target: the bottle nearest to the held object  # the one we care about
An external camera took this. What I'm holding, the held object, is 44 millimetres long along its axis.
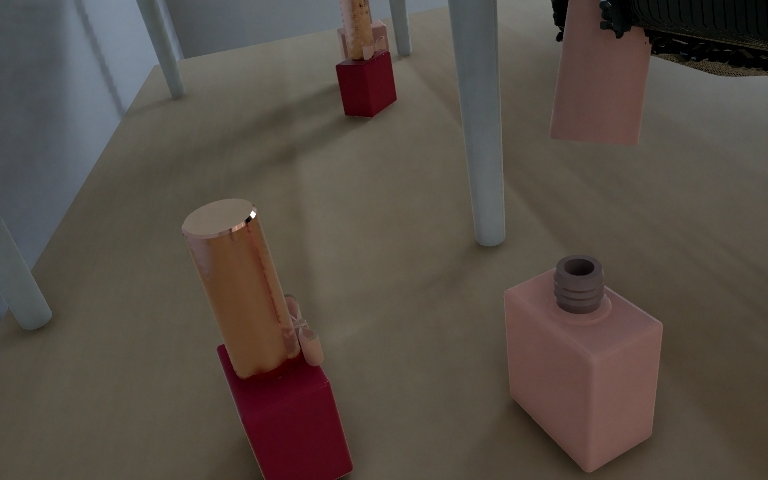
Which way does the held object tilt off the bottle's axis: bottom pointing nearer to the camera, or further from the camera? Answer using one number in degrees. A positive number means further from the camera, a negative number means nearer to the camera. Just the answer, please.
-23
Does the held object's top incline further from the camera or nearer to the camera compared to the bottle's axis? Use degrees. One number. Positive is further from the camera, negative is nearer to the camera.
23
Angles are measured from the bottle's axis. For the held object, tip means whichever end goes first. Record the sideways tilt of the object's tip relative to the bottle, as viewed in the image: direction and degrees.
Left, 7°
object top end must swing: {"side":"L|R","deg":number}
{"side":"L","deg":7}
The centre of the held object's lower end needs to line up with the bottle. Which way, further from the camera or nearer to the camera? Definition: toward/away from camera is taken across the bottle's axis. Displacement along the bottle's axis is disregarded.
nearer
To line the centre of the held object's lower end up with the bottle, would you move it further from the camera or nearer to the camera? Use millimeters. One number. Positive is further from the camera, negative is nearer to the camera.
-1
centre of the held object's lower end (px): [592, 141]
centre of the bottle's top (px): [578, 267]
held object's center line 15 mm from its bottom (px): [603, 64]
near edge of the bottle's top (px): [578, 280]
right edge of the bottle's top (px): [603, 267]
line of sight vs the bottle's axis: 55°
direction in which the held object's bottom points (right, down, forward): [-0.07, 0.98, 0.20]
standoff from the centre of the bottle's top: 30 mm
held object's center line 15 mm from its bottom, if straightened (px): [594, 68]
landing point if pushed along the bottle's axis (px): [589, 265]
